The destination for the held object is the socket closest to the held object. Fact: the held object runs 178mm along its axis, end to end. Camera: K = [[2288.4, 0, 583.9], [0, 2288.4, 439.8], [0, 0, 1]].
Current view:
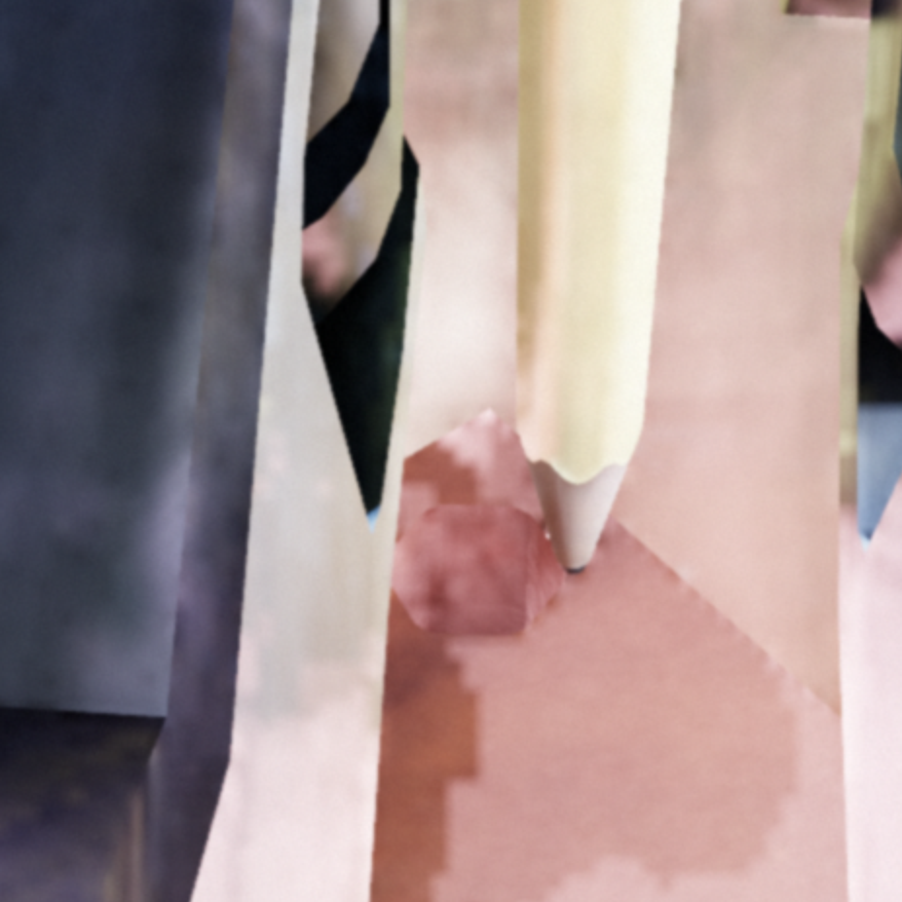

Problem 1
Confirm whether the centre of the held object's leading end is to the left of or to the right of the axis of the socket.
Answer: right
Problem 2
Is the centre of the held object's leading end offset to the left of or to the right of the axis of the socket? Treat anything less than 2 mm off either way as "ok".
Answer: right
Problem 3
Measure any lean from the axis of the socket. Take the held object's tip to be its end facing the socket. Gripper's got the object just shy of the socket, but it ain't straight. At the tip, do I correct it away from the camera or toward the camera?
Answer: Toward
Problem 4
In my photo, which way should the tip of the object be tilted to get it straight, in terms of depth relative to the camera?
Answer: Toward the camera
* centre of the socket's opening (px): (474, 568)
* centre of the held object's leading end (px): (572, 565)
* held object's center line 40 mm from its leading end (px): (591, 161)
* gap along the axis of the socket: 1.0 mm
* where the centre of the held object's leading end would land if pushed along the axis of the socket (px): (571, 575)
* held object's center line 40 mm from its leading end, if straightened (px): (606, 74)
